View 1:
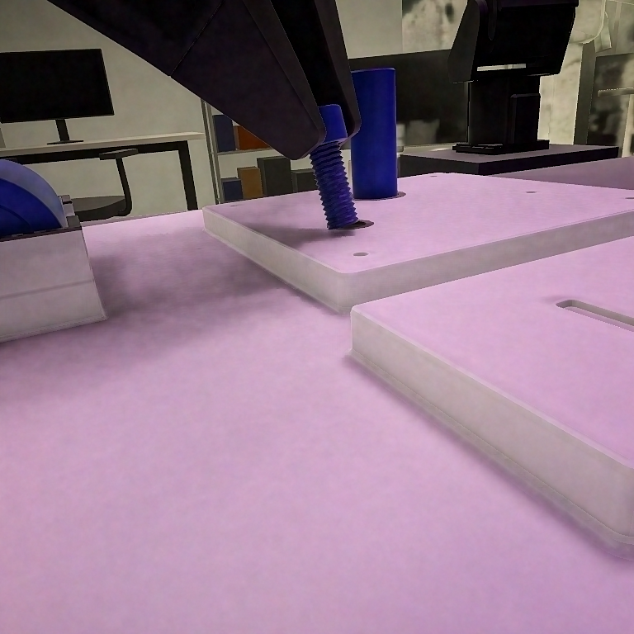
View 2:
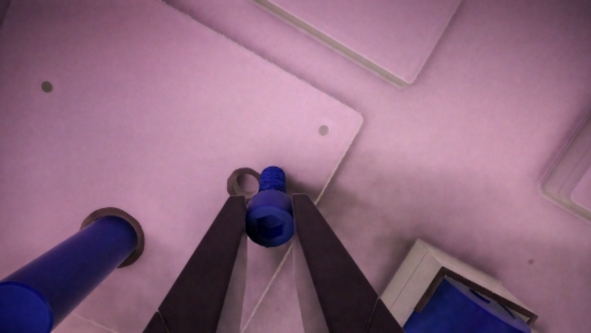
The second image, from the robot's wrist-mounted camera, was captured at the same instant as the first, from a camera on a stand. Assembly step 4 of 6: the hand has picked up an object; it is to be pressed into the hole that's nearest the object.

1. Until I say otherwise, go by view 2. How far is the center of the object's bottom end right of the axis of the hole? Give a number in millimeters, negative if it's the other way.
9.2
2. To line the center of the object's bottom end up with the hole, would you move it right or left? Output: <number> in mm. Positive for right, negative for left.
-9.2
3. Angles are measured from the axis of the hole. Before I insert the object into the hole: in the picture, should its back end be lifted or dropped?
Lifted
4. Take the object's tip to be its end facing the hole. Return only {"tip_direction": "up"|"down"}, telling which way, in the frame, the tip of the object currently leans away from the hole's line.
{"tip_direction": "up"}
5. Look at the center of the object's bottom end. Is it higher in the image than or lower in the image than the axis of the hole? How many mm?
Higher, 3.8 mm
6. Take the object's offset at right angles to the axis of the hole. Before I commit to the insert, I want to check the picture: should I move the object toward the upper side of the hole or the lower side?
Move it toward the lower side in the picture.
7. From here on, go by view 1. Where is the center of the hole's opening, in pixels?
(350, 224)
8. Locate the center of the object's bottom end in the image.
(343, 225)
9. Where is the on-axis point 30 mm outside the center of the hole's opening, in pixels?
(344, 107)
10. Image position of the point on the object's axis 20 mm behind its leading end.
(324, 147)
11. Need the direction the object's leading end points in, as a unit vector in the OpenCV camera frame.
[0.26, 0.94, 0.22]
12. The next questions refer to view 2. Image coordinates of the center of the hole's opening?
(245, 186)
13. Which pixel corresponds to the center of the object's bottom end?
(273, 176)
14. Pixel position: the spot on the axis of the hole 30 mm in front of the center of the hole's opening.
(231, 217)
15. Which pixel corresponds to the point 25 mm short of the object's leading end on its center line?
(269, 219)
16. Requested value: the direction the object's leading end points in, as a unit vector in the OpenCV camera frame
[-0.02, -0.42, 0.91]
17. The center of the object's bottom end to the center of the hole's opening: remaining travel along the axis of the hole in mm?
1.8 mm
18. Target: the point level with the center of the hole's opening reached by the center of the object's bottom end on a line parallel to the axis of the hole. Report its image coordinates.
(273, 175)
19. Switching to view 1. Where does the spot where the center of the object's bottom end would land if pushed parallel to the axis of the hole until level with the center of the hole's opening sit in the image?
(344, 232)
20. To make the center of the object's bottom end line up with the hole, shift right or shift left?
Right
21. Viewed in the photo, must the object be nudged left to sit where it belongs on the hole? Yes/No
No
